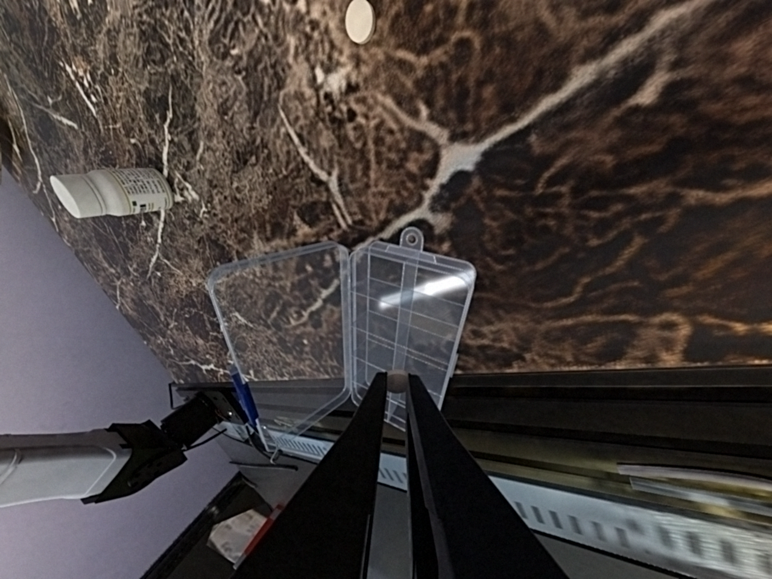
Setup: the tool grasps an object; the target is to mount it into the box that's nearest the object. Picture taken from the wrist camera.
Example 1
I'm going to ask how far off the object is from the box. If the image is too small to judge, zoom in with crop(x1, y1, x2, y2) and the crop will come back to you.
crop(330, 220, 530, 420)
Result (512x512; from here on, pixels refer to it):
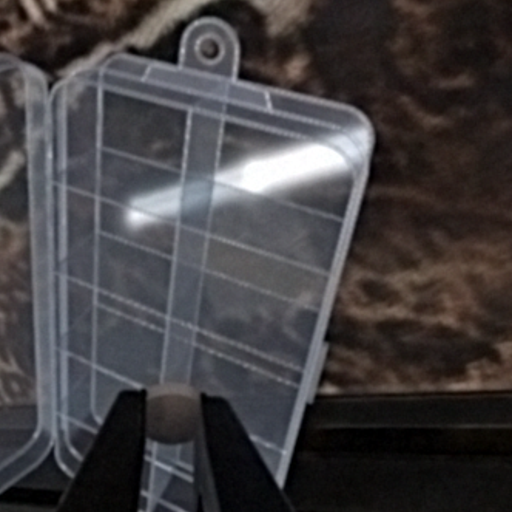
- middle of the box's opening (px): (226, 384)
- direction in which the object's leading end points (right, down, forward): [0.02, -0.46, 0.89]
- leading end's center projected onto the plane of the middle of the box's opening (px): (227, 308)
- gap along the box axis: 27.3 mm

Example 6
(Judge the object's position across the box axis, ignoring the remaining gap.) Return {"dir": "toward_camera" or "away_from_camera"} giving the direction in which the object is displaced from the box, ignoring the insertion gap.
{"dir": "toward_camera"}

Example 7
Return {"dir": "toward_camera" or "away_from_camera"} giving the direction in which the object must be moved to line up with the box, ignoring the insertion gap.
{"dir": "away_from_camera"}
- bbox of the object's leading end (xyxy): [136, 377, 206, 427]

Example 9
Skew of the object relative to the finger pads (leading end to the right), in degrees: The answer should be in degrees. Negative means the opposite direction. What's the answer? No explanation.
-2

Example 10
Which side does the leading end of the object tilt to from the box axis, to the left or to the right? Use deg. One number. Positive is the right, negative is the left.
-24

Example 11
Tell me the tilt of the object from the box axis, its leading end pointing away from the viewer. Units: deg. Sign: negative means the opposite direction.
10
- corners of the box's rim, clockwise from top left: (169, 319), (303, 372), (283, 448), (162, 394)
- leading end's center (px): (171, 403)
